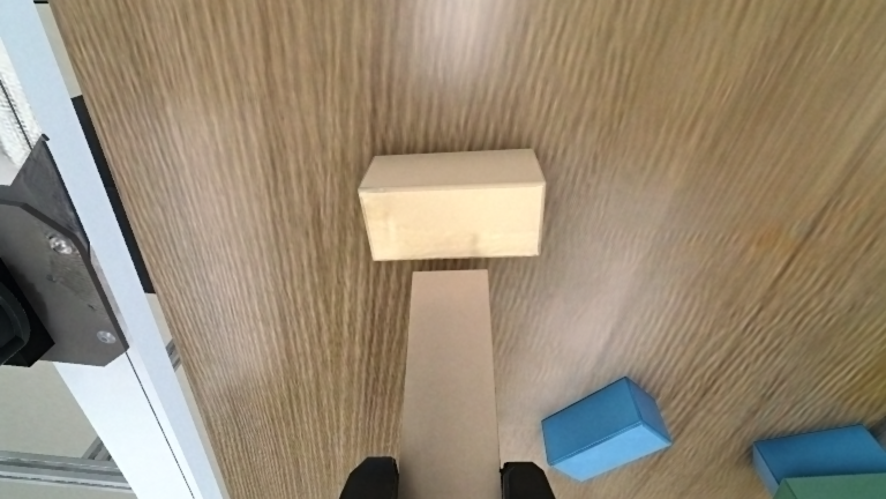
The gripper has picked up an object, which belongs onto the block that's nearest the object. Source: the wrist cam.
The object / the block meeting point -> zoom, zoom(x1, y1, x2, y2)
zoom(260, 69, 690, 499)
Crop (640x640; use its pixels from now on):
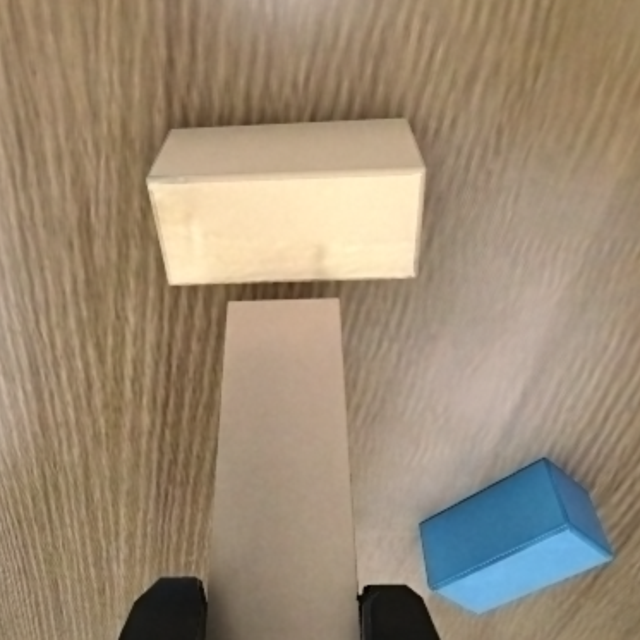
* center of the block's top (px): (287, 232)
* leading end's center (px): (285, 322)
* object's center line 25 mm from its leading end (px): (284, 408)
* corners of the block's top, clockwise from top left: (143, 178), (428, 167), (418, 280), (165, 287)
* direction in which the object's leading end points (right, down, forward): [0.02, -0.73, 0.68]
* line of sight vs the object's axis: 52 degrees
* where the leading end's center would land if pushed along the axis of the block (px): (285, 316)
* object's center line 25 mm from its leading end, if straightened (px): (282, 394)
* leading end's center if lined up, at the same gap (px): (287, 237)

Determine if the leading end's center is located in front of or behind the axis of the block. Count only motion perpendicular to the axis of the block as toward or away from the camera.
behind

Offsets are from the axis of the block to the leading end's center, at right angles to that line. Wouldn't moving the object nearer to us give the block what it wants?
Yes

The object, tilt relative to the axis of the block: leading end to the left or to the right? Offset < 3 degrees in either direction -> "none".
none

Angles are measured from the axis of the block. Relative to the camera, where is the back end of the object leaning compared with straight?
Away from the camera

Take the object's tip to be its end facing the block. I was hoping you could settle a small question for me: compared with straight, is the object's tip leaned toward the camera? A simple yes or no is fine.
Yes
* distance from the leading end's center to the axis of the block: 25 mm
